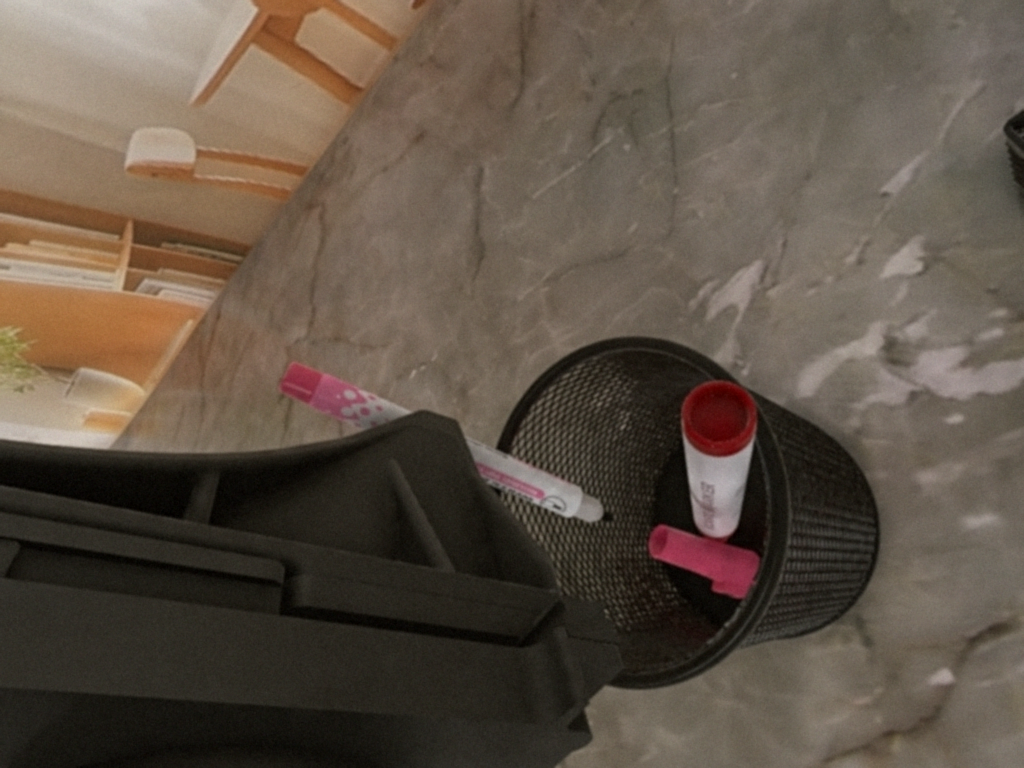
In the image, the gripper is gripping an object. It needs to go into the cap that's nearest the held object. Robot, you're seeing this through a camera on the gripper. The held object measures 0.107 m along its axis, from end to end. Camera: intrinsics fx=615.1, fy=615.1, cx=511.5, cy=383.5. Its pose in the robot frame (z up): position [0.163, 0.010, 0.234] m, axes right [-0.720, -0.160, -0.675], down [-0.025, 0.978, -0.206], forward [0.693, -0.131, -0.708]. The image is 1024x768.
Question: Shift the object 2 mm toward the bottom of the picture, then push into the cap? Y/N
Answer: No. Swing the object's tail end 4.0° toward the bottom of the picture, pivoting on its leading end. Then make that move, and push it straight in.
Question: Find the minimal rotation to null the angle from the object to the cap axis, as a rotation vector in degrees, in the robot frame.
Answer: [-3, 1, 2]
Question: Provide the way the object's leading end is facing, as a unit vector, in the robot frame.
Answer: [-0.44, 0.24, -0.87]
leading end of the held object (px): (613, 519)
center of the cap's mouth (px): (658, 540)
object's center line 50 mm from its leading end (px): (473, 458)
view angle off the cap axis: 57.4°
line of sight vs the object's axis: 60.2°
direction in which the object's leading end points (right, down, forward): [0.86, 0.42, 0.28]
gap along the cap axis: 17 mm
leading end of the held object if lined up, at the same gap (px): (611, 524)
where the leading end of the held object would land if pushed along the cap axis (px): (659, 536)
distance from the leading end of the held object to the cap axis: 2 mm
